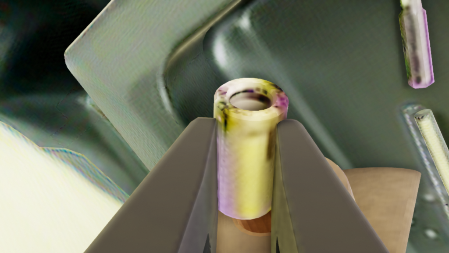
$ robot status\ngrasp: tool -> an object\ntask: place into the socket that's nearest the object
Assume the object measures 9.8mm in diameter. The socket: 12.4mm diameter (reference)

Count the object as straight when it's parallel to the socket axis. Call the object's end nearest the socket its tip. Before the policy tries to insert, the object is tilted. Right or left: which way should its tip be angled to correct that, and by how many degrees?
Right, 22.1 degrees
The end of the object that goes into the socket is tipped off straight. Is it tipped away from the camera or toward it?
away
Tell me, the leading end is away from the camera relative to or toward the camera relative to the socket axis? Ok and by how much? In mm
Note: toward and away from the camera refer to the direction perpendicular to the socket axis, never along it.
Toward, 0.5 mm
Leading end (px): [243, 197]
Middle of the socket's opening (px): [271, 202]
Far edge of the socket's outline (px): [260, 180]
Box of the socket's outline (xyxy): [235, 174, 309, 233]
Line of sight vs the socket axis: 48.3 degrees
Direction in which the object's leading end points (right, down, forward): [-0.03, 0.79, 0.61]
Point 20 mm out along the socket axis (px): [225, 103]
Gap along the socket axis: 4.0 mm
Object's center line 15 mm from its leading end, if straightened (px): [205, 122]
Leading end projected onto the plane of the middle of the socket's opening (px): [252, 214]
